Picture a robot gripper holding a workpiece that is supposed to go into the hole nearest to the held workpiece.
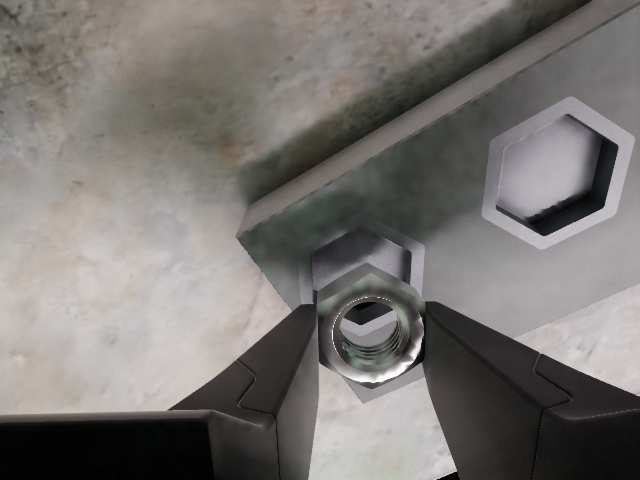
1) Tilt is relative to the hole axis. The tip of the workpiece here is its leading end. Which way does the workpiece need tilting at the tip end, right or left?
Right
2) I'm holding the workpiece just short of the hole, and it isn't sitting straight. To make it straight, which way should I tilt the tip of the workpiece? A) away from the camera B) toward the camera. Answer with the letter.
B
